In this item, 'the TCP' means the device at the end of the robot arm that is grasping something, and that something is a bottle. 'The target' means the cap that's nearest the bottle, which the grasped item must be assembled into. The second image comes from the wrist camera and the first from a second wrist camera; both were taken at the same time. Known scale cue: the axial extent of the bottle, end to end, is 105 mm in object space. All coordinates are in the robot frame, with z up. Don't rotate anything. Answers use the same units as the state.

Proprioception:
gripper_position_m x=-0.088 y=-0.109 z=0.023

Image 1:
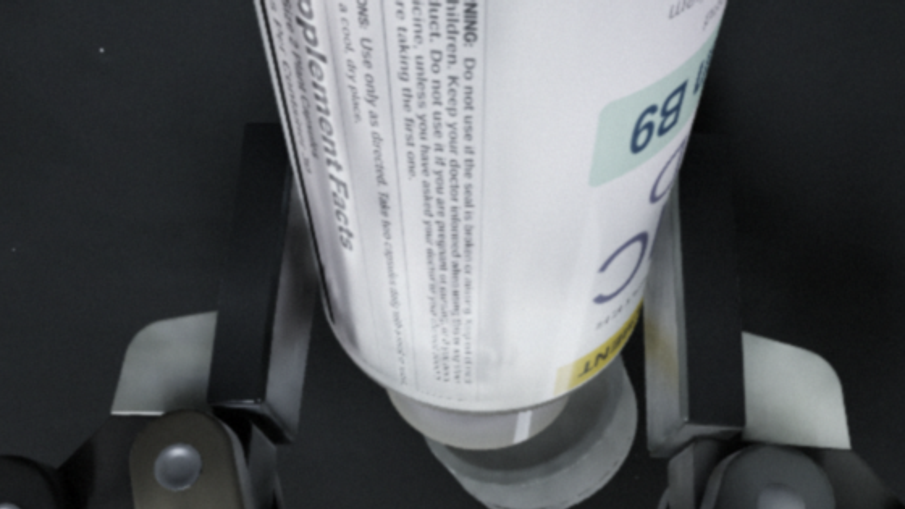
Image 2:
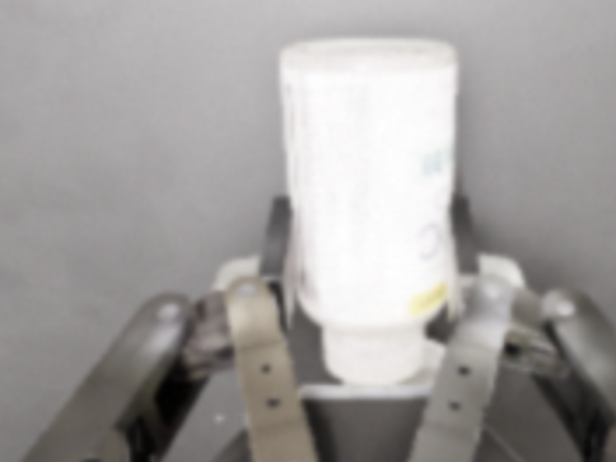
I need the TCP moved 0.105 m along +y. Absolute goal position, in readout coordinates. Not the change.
x=-0.088 y=-0.004 z=0.023
